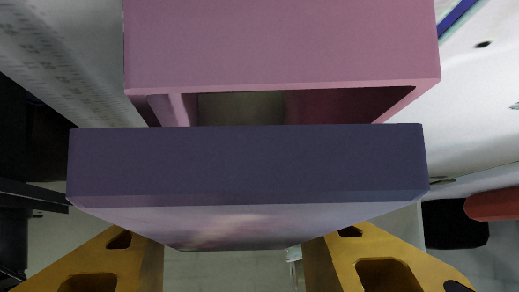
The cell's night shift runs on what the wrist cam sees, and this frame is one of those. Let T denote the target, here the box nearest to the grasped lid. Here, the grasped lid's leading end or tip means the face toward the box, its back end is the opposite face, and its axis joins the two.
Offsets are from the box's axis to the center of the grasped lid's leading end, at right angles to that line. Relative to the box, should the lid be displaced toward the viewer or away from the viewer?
Toward the viewer
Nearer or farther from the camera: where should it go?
nearer
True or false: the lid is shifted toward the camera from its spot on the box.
False
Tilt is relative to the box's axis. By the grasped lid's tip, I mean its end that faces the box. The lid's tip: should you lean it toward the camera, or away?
toward
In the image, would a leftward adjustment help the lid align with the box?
No
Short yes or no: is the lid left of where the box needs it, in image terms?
Yes
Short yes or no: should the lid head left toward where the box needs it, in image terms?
No
